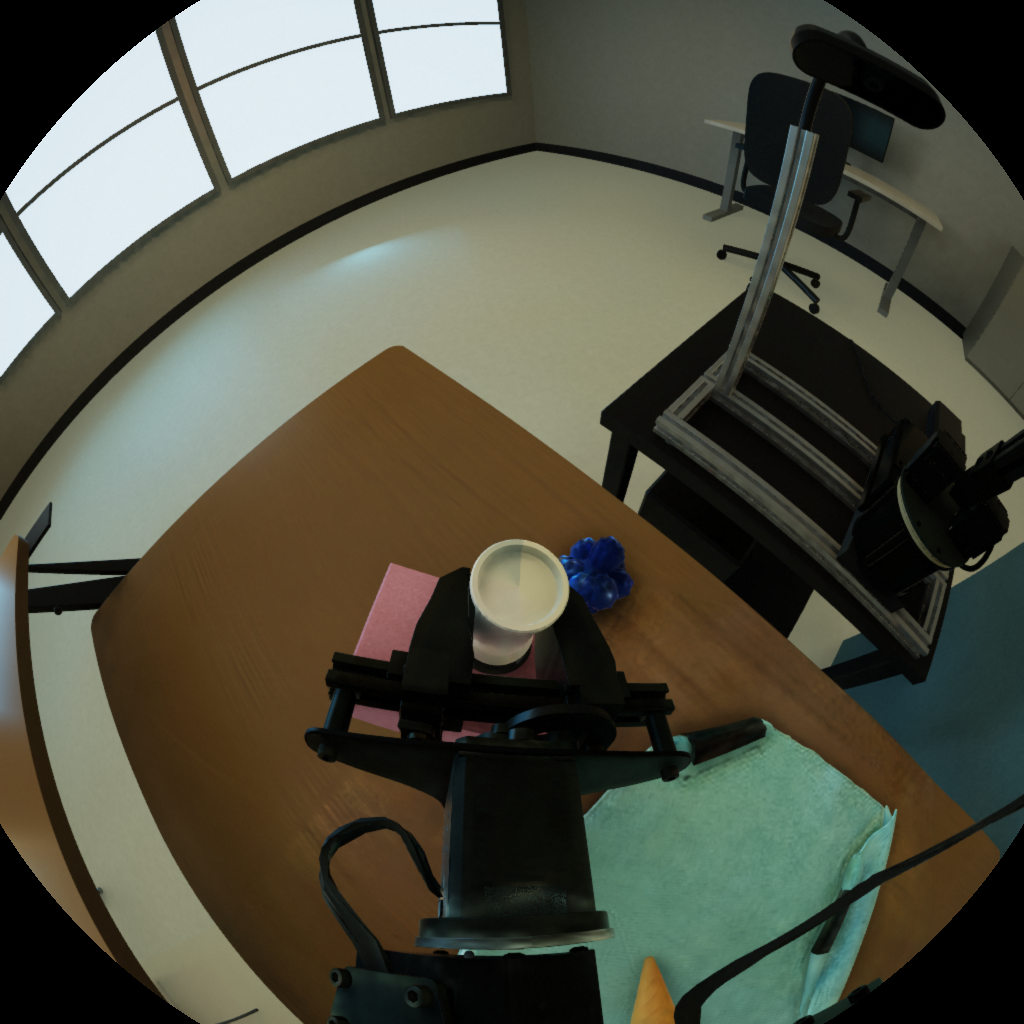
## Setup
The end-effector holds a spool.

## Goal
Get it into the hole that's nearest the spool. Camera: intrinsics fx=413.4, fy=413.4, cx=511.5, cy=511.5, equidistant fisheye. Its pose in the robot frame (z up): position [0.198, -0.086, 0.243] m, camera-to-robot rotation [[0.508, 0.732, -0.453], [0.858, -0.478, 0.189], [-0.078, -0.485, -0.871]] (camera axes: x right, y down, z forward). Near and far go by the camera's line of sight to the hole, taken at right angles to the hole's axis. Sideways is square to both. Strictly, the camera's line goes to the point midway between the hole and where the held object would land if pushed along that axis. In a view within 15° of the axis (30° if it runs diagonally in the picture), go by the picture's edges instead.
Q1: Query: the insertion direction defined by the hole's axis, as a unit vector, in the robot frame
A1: [0.07, -0.44, -0.89]
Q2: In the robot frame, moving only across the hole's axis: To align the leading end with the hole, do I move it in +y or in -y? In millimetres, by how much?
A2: 0.5 mm -y
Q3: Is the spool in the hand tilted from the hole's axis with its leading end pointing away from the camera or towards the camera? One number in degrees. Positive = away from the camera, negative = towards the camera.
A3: 15
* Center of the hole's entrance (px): x=491, y=636
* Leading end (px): x=496, y=629
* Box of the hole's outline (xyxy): [454, 605, 527, 670]
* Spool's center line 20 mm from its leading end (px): x=504, y=614
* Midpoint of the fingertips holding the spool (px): x=504, y=603
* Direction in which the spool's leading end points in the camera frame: [-0.18, 0.52, 0.84]
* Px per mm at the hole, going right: 2.5
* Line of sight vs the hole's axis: 31°
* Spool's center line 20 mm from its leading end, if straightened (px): x=510, y=602
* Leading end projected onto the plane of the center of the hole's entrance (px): x=493, y=635
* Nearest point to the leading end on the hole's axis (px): x=495, y=630
